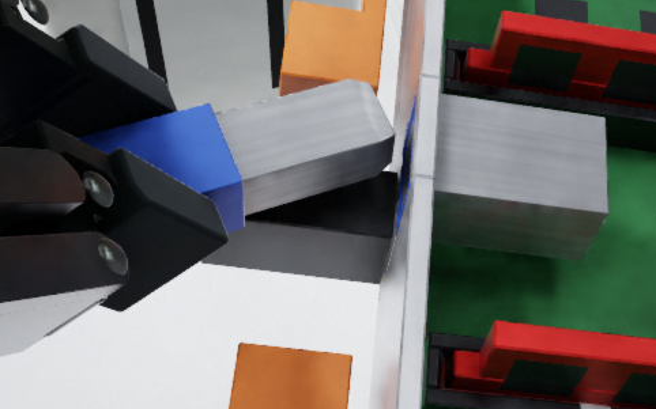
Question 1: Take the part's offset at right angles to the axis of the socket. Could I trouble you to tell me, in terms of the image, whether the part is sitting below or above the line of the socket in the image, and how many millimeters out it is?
Above, 5.5 mm
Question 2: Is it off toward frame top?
Yes
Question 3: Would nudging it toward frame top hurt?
Yes
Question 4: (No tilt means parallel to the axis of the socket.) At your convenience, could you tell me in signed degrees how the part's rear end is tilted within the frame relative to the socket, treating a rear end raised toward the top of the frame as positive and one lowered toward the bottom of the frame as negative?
-23.4°
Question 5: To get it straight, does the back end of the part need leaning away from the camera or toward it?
Away from the camera
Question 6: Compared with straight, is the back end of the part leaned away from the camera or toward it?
Toward the camera
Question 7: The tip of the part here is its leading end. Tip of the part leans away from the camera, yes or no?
Yes
